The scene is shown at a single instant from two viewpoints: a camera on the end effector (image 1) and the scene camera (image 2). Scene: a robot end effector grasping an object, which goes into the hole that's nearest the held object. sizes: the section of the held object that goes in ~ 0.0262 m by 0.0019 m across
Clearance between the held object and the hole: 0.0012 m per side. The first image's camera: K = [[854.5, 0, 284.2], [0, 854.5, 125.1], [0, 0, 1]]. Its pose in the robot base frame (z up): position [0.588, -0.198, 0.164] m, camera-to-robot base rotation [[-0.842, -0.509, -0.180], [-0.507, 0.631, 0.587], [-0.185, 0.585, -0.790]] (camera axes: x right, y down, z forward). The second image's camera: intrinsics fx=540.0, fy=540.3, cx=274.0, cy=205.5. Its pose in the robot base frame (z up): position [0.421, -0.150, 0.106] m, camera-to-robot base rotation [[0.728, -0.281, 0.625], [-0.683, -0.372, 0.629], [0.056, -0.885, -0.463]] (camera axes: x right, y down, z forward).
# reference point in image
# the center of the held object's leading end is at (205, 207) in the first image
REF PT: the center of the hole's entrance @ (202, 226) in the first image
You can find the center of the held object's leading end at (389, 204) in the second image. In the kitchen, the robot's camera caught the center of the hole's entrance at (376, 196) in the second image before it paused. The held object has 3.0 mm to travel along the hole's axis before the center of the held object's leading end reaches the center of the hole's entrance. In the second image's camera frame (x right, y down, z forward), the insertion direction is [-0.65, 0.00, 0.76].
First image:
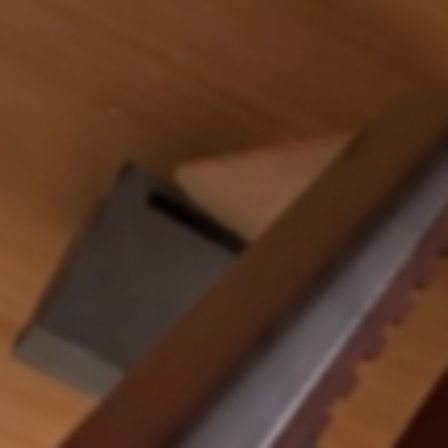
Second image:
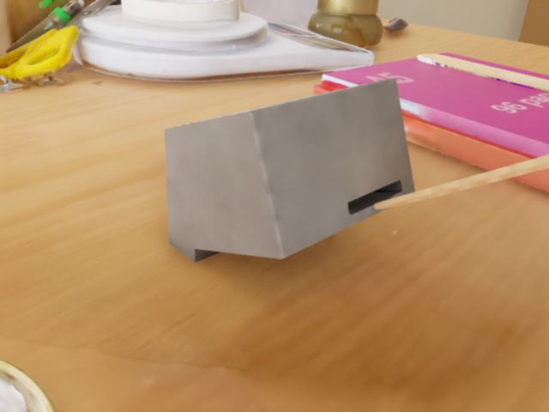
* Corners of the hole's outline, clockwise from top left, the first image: (152, 188), (259, 248), (252, 264), (143, 203)
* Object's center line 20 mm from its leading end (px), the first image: (238, 206)
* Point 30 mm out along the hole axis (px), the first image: (250, 187)
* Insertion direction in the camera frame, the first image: [-0.40, 0.36, 0.84]
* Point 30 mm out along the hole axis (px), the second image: (459, 195)
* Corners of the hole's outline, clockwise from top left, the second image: (347, 202), (400, 179), (402, 191), (349, 215)
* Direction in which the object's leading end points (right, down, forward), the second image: [-0.47, 0.18, 0.86]
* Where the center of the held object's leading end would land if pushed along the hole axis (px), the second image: (381, 204)
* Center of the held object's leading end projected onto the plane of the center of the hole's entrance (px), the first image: (201, 210)
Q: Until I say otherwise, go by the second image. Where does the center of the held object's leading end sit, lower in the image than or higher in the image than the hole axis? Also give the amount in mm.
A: 2.6 mm lower
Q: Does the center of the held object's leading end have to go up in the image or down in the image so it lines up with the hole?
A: Up
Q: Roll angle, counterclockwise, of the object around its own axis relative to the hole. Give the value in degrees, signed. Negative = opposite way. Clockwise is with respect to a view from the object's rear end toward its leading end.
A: -9
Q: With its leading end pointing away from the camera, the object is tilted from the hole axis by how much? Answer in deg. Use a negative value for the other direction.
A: +12
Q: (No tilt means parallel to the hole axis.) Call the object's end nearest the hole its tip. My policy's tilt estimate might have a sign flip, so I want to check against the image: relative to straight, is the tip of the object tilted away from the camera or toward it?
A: The tip is tilted away from the camera.
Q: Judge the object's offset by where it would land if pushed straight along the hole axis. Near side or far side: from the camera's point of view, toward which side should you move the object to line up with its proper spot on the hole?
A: Near side
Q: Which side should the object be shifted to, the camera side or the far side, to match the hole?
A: The camera side, 2.7 mm.
